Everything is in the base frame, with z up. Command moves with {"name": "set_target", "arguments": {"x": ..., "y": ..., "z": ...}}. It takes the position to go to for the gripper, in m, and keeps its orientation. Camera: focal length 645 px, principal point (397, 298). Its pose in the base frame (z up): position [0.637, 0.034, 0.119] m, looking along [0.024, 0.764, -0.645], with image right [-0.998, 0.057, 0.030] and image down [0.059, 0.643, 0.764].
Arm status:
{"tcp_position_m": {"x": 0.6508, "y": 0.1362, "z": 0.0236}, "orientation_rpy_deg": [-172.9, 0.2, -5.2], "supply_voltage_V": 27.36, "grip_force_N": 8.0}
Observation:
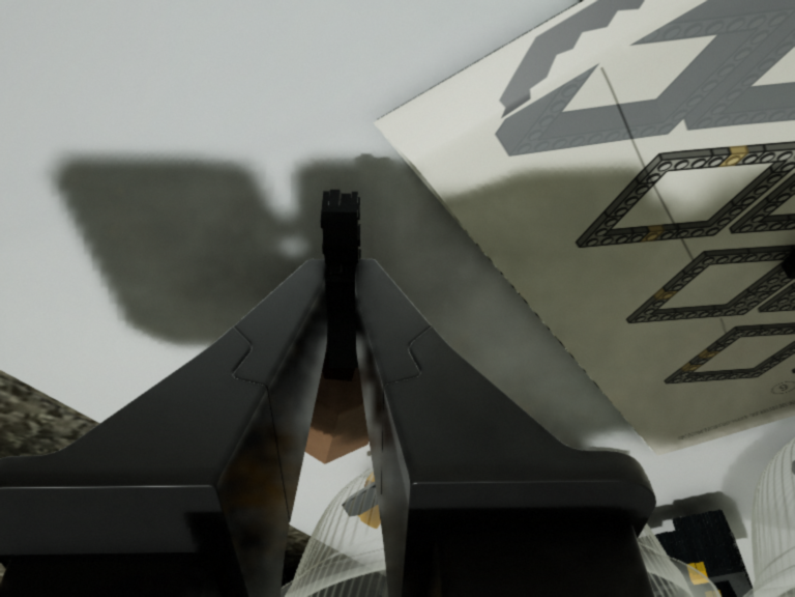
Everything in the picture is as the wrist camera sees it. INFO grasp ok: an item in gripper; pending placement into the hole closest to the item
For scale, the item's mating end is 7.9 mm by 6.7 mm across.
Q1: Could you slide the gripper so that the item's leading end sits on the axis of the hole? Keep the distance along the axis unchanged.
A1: {"name": "set_target", "arguments": {"x": 0.6509, "y": 0.1362, "z": 0.0219}}

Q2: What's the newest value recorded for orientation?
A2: [-172.9, 0.2, -5.2]

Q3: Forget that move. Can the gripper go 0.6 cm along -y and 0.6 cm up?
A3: {"name": "set_target", "arguments": {"x": 0.6508, "y": 0.1302, "z": 0.0296}}
